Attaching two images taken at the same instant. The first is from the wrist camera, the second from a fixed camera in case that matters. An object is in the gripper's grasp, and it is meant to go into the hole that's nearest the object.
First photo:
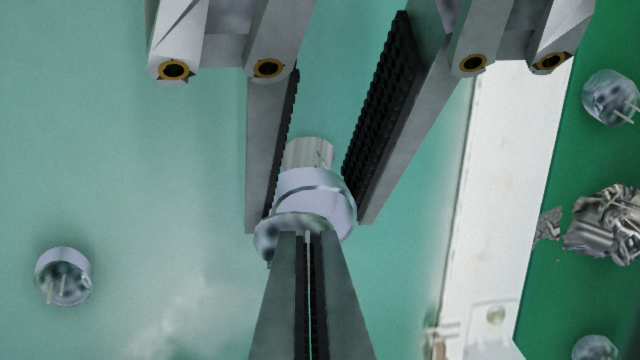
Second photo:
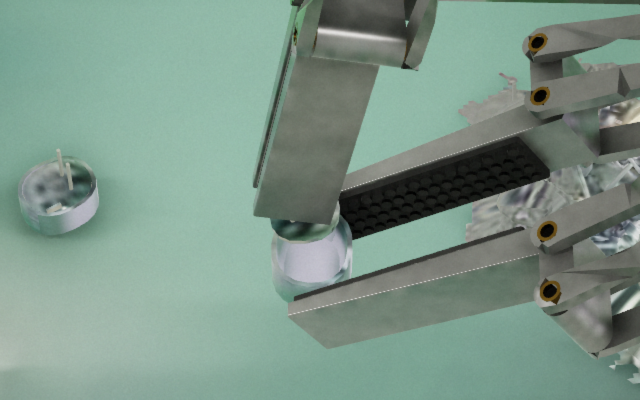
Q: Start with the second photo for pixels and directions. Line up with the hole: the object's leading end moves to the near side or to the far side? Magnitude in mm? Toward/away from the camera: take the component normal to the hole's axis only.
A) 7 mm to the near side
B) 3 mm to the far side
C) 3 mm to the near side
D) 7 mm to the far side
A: A
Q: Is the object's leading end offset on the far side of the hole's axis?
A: yes
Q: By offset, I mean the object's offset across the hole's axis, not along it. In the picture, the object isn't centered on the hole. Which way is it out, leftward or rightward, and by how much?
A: Leftward, 2 mm
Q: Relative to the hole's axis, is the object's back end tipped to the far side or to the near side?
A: far side
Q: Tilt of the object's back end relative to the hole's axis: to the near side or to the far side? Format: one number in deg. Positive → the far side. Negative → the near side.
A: +10.7
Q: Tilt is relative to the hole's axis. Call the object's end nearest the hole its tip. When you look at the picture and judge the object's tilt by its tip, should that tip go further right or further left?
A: The tip should go further left.
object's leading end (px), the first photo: (294, 238)
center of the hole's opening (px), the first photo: (314, 218)
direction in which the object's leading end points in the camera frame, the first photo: [-0.03, -0.58, 0.81]
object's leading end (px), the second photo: (304, 213)
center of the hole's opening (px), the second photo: (312, 246)
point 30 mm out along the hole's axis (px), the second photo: (312, 187)
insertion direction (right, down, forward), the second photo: [-0.01, 0.56, 0.83]
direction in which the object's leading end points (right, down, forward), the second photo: [0.14, 0.70, 0.71]
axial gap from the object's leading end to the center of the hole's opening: 7 mm
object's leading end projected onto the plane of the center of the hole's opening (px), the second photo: (304, 225)
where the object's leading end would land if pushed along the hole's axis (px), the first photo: (290, 226)
